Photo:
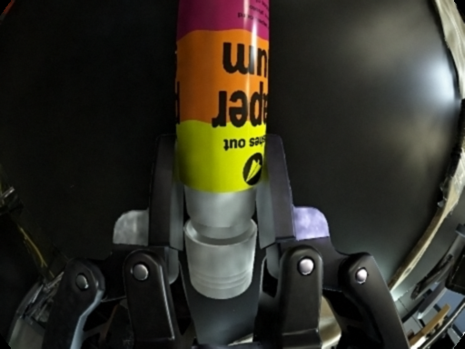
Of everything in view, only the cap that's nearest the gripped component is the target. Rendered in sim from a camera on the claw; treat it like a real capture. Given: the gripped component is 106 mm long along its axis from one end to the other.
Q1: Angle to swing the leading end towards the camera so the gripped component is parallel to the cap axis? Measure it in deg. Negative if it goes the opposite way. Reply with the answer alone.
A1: 6
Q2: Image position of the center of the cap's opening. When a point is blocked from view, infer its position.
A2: x=220, y=225
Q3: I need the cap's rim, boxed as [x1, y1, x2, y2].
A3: [186, 210, 254, 245]
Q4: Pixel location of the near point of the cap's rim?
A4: x=220, y=245
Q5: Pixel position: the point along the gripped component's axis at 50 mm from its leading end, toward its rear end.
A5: x=221, y=89
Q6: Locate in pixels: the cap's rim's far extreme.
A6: x=220, y=210
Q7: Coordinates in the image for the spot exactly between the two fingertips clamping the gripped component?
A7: x=220, y=148
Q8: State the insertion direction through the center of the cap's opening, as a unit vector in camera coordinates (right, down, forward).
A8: [-0.02, 0.96, 0.27]
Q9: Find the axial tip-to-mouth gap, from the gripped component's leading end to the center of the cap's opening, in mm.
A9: 2.4 mm
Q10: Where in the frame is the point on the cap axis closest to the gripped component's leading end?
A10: x=220, y=220
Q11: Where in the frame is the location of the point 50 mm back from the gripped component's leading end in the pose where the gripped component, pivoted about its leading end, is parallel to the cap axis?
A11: x=222, y=91
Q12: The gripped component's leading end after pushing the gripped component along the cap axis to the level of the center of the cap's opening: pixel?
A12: x=220, y=225
